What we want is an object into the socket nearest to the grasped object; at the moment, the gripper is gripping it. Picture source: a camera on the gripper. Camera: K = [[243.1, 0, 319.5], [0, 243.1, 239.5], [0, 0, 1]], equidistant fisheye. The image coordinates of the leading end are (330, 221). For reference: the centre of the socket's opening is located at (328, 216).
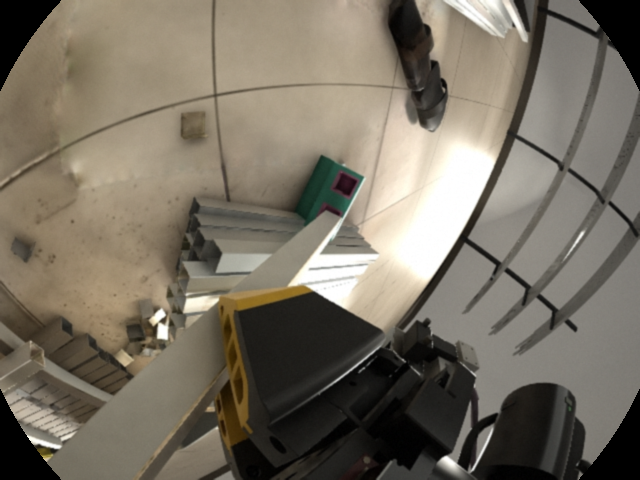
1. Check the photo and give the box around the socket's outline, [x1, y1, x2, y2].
[316, 204, 340, 228]

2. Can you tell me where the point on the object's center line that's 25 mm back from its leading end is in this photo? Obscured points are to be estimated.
(325, 226)

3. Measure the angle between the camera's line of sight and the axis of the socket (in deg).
16

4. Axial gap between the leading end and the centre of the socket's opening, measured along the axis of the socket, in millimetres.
Hard to tell from this far: roughly 0 to 33 mm. A closer look would help.

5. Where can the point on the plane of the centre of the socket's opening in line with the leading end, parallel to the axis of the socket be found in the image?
(332, 220)

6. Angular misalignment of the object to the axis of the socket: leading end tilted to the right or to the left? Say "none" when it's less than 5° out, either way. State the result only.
none

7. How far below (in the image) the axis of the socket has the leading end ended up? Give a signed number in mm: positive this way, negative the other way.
+4.5

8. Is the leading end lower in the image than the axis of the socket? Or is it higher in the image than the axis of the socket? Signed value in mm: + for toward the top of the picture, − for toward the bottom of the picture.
-4.5

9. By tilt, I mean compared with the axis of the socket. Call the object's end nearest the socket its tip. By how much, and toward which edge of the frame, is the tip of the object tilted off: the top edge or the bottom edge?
4° toward the top edge

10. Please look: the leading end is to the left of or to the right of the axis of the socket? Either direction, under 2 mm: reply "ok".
right

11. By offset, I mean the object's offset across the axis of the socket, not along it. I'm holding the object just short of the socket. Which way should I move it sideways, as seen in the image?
Left.
